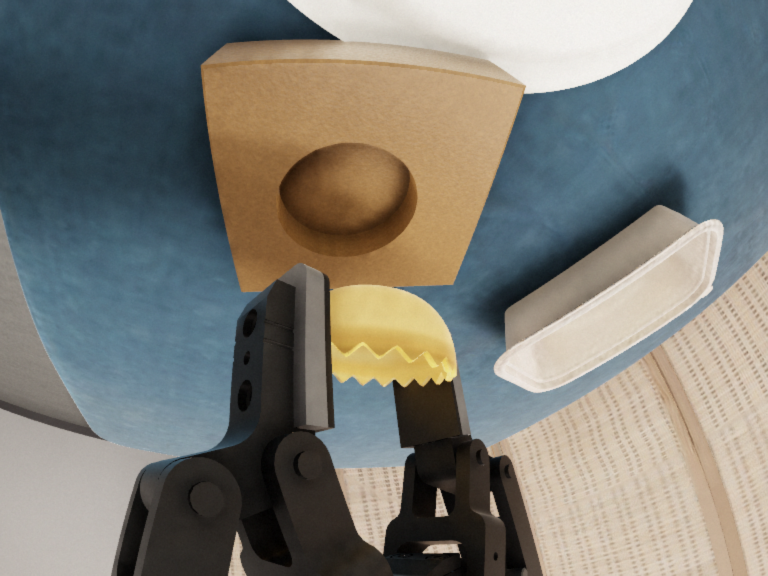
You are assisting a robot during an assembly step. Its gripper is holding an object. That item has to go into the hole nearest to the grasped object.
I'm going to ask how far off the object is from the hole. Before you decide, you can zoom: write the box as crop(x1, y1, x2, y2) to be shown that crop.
crop(120, 110, 490, 480)
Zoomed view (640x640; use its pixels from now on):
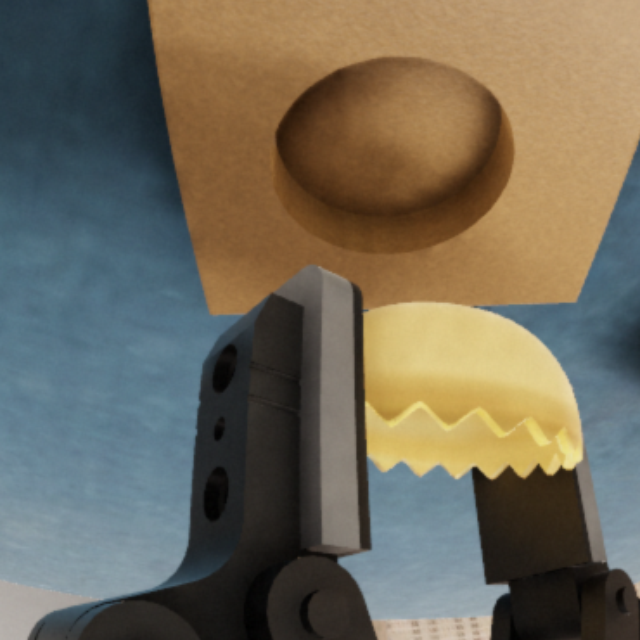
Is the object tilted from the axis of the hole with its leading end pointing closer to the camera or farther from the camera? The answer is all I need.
Closer
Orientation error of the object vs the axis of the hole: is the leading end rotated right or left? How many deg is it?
Right, 13 degrees
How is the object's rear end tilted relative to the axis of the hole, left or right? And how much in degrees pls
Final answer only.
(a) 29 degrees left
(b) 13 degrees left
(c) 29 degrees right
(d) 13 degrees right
b
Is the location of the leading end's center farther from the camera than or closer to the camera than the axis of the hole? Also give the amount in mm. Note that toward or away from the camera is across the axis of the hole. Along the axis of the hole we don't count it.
Farther, 7 mm
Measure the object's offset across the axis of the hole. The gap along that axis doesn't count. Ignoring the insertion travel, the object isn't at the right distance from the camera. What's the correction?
Bring it closer to the camera.
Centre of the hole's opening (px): x=393, y=166
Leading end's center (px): x=440, y=330
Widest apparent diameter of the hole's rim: 245 px
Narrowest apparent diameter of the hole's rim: 195 px
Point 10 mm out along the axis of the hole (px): x=397, y=198
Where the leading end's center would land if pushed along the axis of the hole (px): x=416, y=189
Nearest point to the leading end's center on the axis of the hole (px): x=413, y=308
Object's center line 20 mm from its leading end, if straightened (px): x=459, y=436
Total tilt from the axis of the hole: 20 degrees
